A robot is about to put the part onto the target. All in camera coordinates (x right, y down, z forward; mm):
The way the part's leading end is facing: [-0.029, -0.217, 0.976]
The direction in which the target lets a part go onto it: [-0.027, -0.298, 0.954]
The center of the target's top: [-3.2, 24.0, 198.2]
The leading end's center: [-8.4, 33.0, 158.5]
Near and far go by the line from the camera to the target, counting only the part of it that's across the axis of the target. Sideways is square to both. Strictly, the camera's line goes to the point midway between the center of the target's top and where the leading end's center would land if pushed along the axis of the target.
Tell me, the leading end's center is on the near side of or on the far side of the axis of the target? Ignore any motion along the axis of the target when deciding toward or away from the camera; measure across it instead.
Near side
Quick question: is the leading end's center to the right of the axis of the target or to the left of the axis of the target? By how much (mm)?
6.3 mm left
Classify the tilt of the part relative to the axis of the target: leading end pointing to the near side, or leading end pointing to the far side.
Far side
